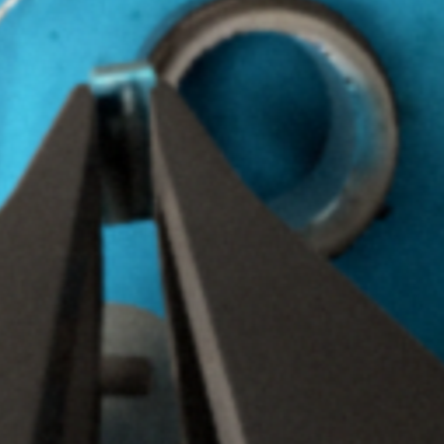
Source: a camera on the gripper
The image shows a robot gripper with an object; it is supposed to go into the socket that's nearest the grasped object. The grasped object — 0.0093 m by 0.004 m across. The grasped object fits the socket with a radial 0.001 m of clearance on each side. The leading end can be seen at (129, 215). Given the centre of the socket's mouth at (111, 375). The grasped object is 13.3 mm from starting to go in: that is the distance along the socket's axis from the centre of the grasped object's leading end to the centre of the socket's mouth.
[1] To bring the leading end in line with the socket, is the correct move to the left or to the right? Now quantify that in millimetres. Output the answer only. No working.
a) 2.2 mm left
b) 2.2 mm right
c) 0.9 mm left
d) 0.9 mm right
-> a
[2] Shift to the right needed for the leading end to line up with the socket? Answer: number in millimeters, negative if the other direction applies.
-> -2.2
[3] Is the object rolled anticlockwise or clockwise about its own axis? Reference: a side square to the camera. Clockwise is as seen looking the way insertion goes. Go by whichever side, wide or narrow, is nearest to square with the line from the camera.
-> Anticlockwise
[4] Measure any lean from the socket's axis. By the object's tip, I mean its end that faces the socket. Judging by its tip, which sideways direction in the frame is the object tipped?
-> Right
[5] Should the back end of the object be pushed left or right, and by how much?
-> Right, 3°
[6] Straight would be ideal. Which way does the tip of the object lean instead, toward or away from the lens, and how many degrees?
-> Away from the lens, 12°
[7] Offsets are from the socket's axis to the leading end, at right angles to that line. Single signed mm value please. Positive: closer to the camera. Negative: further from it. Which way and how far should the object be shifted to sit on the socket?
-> 16.0
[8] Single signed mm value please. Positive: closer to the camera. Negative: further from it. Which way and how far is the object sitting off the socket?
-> -16.0
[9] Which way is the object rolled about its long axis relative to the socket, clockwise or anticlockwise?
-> Anticlockwise
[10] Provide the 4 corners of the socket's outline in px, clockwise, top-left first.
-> (72, 356), (150, 357), (153, 396), (71, 395)
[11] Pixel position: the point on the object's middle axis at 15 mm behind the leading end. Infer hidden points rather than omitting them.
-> (125, 144)
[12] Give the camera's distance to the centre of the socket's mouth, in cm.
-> 12.7 cm
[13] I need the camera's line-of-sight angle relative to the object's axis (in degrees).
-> 39
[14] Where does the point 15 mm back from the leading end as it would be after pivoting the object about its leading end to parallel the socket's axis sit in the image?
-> (131, 130)
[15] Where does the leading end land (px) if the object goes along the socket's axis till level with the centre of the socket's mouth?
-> (128, 286)
